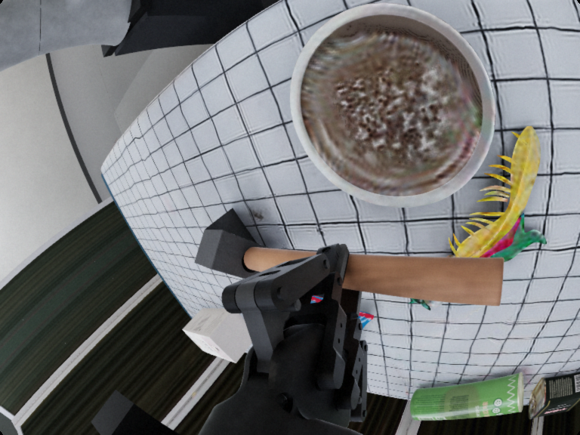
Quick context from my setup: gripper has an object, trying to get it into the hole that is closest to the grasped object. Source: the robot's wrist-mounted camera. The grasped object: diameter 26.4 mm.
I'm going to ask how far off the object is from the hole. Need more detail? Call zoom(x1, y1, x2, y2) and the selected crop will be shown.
zoom(220, 210, 320, 310)
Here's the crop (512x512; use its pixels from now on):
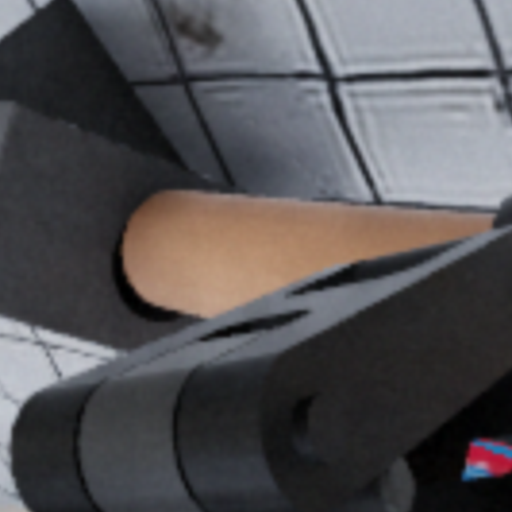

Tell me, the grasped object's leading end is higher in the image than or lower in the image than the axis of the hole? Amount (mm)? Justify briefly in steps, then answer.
Leading end at [171, 248], hole at [164, 262]
Gap along the axis ≈ 1.3 mm
Pushed straight in, it lands at [168, 248]
Its miss has a component of 14.6 px up in the image
Scale that way ≈ 4.46 px/mm
Offset = 14.6 / 4.46 = 3.3 mm
So: Higher, 3.3 mm

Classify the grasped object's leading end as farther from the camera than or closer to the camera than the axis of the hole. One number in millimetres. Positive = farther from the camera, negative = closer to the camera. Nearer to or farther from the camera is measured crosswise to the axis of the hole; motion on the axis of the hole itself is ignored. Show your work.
Leading end at [171, 248], hole at [164, 262]
Gap along the axis ≈ 1.3 mm
Pushed straight in, it lands at [168, 248]
Its miss has a component of 0.9 px farther from the camera
Scale that way ≈ 3.76 px/mm
Offset = 0.9 / 3.76 = 0.2 mm
So: 0.2

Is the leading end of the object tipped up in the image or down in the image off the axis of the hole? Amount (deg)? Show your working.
Leading end at [171, 248]
50 mm back along its center line: [309, 270]
If it were straight, that would be at [309, 274]
The difference has a component of 4.0 px up in the image
At about 5.22 px/mm, that's 4.0 / 5.22 = 0.8 mm
Its back end leans asin(0.8 / 50) = 1° that way, so its leading end points down in the image
So: Down, 1°
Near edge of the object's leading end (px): [121, 238]
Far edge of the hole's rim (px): [213, 271]
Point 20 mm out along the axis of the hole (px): [214, 272]
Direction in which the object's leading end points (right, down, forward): [-0.65, 0.05, 0.76]
